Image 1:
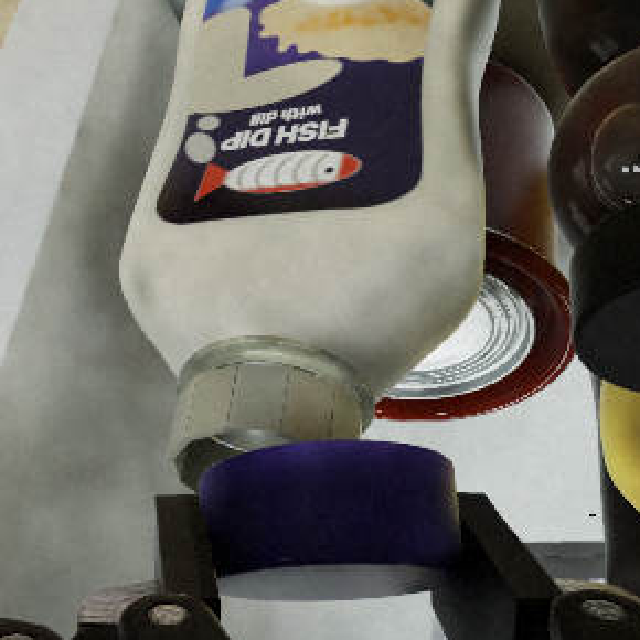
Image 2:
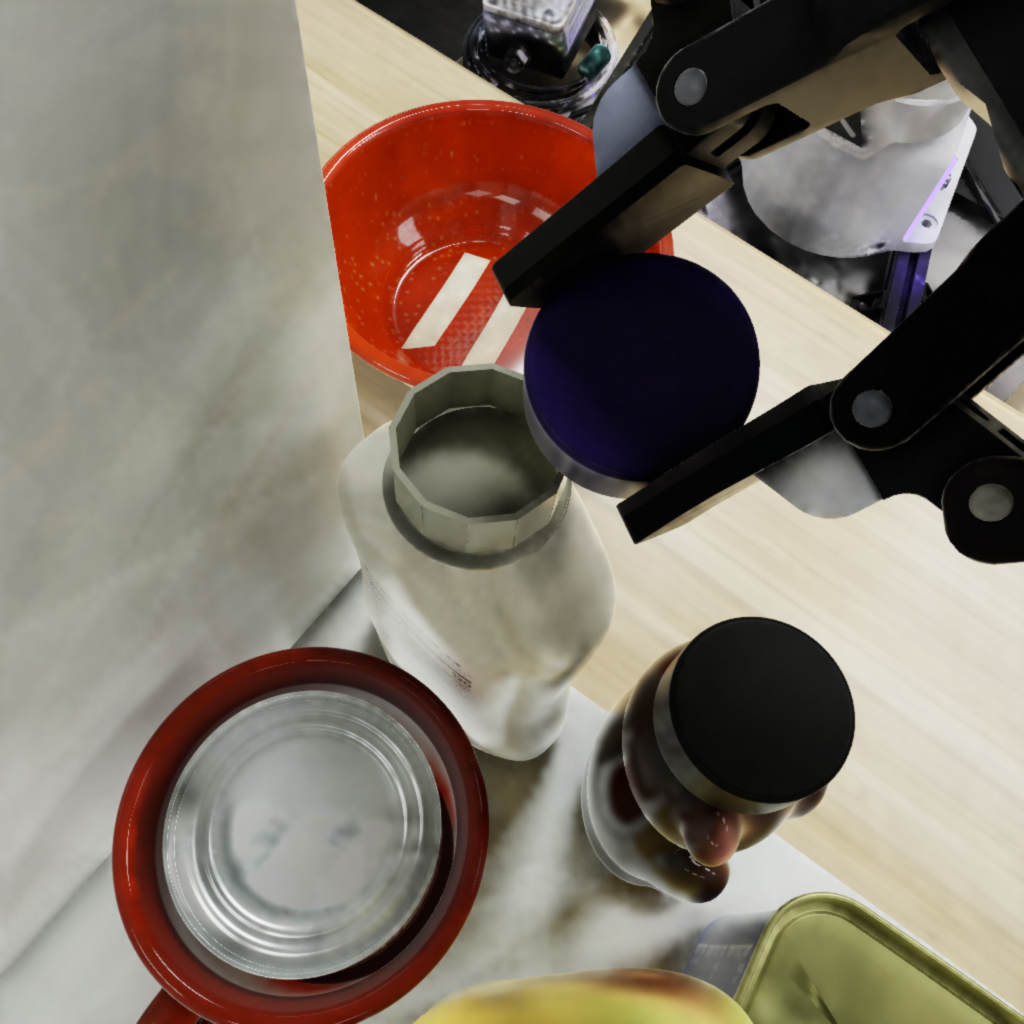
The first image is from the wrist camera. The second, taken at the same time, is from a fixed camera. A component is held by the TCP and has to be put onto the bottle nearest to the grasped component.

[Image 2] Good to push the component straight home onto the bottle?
Not yet. Swing the component's tail end 2 deg right and 17 deg farther from the camera, pivoting on its leading end. Shift the component 27 mm left and 10 mm closer to the camera. Then push it straight on.
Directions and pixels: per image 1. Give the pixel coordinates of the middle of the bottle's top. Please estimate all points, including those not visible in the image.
(260, 478)
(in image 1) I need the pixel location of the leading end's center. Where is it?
(321, 474)
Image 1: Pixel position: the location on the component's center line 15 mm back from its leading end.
(328, 567)
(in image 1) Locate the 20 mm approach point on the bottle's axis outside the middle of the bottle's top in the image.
(245, 575)
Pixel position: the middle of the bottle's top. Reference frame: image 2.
(481, 440)
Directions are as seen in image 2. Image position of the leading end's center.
(633, 391)
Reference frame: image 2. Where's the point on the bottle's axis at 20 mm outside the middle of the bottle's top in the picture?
(484, 384)
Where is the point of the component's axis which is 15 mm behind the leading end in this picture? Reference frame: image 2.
(641, 367)
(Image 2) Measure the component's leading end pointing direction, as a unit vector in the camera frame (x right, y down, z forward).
[0.04, 0.15, 0.99]
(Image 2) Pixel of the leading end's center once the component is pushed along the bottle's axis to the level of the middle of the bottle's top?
(622, 422)
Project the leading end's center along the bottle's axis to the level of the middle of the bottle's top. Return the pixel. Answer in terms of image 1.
(329, 413)
